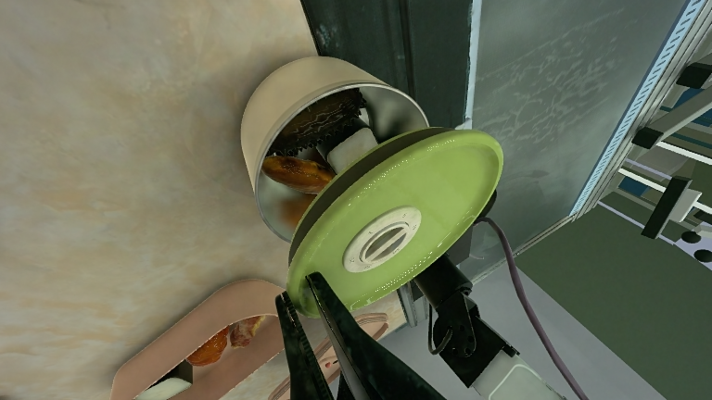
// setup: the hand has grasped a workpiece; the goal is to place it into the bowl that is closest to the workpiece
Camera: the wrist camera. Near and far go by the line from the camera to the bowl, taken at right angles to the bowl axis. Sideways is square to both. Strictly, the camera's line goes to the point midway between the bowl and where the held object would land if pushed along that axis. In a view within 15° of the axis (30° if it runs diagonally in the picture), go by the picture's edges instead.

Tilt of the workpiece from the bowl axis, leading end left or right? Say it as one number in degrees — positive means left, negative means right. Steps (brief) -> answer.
Leading end at (388, 220)
10 mm back along its center line: (399, 234)
If it were straight, that would be at (398, 233)
The difference has a component of 0.1 px right
At about 2.04 px/mm, that's 0.1 / 2.04 = 0.0 mm
Its rear end leans asin(0.0 / 10) = 0° that way
So: 0
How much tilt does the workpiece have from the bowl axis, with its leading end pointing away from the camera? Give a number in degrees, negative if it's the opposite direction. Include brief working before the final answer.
Leading end at (388, 220)
10 mm back along its center line: (399, 234)
If it were straight, that would be at (398, 233)
The difference has a component of 1.6 px away from the camera
At about 1.08 px/mm, that's 1.6 / 1.08 = 1.5 mm
Its rear end leans asin(1.5 / 10) = 9° that way, so its leading end points towards the camera
So: -9
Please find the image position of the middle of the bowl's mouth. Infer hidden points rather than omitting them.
(353, 181)
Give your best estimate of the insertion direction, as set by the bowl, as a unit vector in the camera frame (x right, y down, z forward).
[-0.44, -0.59, 0.68]
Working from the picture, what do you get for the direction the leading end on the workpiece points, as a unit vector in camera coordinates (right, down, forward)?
[-0.51, -0.65, 0.56]
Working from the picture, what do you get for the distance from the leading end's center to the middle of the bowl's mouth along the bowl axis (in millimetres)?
38.5 mm
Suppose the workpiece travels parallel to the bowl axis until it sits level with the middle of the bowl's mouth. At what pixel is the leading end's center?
(355, 180)
